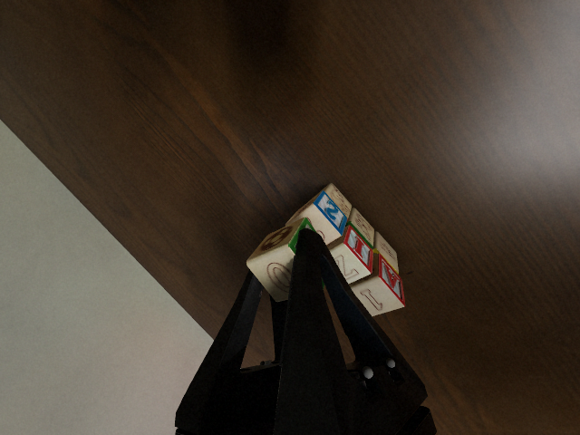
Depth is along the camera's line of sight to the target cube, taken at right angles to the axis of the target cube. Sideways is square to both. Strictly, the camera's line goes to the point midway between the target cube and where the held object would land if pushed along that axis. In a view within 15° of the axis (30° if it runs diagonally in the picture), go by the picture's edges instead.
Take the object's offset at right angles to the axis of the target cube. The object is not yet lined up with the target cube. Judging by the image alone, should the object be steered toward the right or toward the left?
Toward the right
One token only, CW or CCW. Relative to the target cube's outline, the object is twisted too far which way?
CW
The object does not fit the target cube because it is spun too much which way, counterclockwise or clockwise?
clockwise
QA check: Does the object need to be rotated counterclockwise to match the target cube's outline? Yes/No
Yes
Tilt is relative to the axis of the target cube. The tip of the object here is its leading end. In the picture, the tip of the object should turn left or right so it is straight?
right
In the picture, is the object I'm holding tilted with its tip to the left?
Yes
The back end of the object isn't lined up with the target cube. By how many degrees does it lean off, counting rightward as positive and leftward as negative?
+3°
